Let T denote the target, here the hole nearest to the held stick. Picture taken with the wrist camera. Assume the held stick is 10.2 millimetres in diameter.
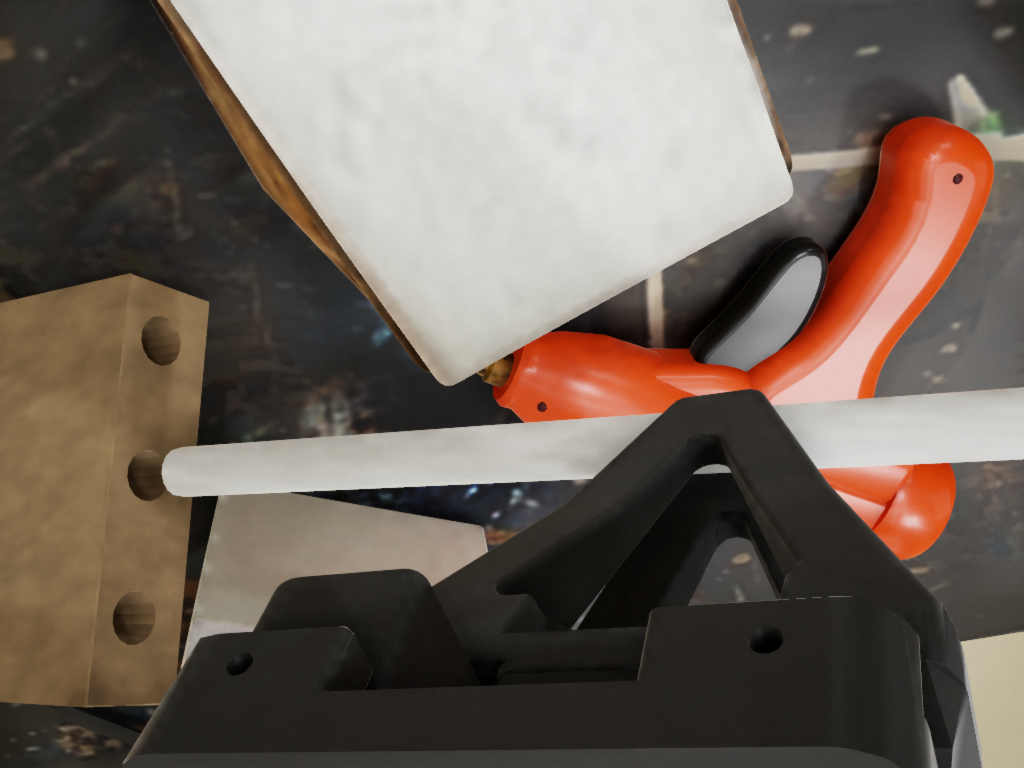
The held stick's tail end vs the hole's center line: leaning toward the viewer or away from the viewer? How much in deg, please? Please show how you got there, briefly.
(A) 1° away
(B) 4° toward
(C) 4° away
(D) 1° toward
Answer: Leading end at (178, 472)
50 mm back along its center line: (378, 460)
If it were straight, that would be at (366, 455)
The difference has a component of 11.7 px away from the viewer
At about 3.31 px/mm, that's 11.7 / 3.31 = 3.5 mm
Its tail end leans asin(3.5 / 50) = 4° that way, so its leading end points toward the viewer
Answer: C

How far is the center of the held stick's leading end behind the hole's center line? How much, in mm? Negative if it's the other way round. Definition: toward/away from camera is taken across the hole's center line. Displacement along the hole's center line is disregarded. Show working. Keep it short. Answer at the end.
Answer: Leading end at (178, 472), hole at (148, 475)
Gap along the axis ≈ 9.5 mm
Pushed straight in, it lands at (147, 475)
Its miss has a component of 0.6 px toward the viewer
Scale that way ≈ 3.71 px/mm
Offset = 0.6 / 3.71 = 0.2 mm
Answer: -0.2

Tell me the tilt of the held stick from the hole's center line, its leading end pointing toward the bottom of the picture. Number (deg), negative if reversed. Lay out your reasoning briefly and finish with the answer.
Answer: Leading end at (178, 472)
50 mm back along its center line: (378, 460)
If it were straight, that would be at (366, 455)
The difference has a component of 6.7 px toward the bottom of the picture
At about 5.32 px/mm, that's 6.7 / 5.32 = 1.3 mm
Its tail end leans asin(1.3 / 50) = 1° that way, so its leading end points toward the top of the picture
Answer: -1

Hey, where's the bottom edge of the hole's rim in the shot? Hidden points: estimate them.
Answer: (150, 501)

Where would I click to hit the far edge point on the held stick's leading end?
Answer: (196, 470)

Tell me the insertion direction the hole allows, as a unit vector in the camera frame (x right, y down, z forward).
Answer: [-0.85, 0.10, 0.51]

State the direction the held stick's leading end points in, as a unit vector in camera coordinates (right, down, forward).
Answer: [-0.89, 0.08, 0.45]

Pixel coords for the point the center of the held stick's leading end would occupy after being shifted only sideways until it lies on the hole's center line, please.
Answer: (179, 472)
